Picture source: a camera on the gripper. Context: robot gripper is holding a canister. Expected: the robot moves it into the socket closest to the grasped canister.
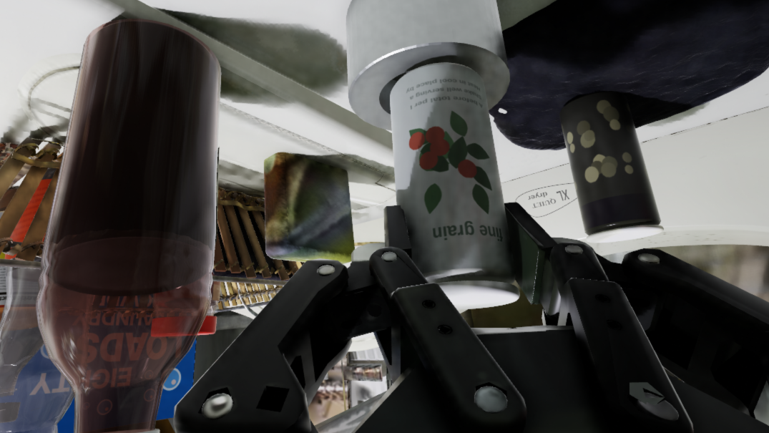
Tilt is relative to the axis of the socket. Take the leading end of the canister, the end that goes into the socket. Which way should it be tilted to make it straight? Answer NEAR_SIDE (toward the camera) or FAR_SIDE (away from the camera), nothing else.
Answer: NEAR_SIDE
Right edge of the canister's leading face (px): (483, 84)
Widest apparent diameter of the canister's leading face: 93 px
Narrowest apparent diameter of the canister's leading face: 54 px
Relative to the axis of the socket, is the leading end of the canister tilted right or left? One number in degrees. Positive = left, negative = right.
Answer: -1
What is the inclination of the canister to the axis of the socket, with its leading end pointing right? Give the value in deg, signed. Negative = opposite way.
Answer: +1
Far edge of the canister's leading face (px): (438, 115)
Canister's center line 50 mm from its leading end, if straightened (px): (448, 197)
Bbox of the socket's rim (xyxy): [379, 66, 477, 120]
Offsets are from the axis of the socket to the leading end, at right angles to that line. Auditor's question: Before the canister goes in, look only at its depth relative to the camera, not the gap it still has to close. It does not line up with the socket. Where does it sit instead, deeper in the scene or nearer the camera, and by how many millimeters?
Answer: Nearer the camera, 8.9 mm
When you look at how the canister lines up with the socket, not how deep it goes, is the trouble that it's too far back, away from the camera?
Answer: No
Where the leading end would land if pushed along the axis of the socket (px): (435, 84)
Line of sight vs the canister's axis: 55 degrees
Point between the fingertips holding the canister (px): (449, 223)
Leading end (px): (436, 91)
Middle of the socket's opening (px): (427, 96)
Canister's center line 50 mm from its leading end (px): (445, 195)
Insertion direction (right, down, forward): [-0.04, -0.94, 0.33]
